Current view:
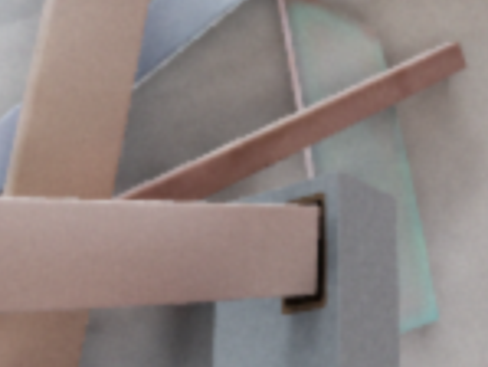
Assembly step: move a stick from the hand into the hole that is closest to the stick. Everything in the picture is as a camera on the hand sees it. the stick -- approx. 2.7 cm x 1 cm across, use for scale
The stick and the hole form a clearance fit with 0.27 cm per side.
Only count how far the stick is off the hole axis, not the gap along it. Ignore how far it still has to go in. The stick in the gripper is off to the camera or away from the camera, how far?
To the camera, 3.1 mm.

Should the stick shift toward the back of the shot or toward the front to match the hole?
Toward the back

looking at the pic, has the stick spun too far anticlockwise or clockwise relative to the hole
clockwise

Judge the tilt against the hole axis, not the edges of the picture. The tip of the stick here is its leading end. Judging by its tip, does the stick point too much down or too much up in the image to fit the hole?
up
